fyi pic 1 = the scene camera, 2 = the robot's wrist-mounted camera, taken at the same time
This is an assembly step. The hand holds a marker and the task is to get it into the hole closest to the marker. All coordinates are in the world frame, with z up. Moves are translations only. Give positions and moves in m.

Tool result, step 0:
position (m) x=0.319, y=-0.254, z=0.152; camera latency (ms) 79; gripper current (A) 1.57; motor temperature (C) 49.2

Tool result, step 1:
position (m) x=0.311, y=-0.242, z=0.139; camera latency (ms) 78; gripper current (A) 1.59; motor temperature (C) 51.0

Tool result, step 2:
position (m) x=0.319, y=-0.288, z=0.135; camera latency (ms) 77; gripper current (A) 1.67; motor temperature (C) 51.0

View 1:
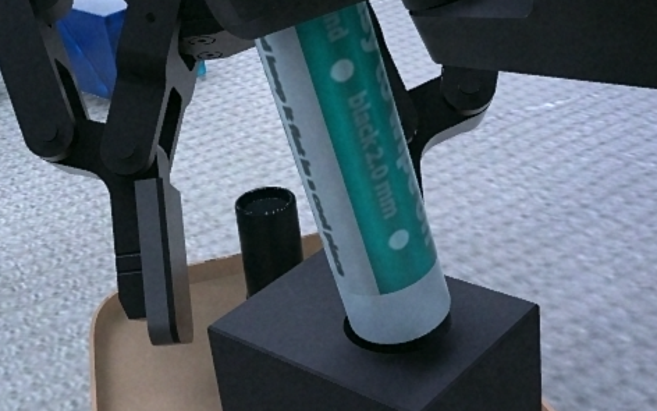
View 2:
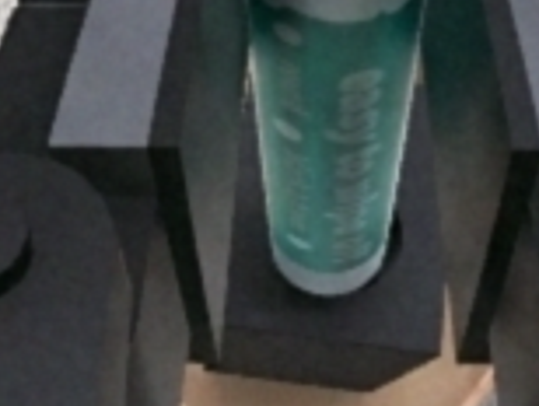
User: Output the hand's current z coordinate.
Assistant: 0.135 m
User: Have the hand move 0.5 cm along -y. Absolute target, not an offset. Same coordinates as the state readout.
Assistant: x=0.319, y=-0.293, z=0.135
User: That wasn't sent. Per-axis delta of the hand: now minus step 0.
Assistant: x=0.000, y=-0.034, z=-0.017
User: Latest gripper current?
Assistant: 1.67 A
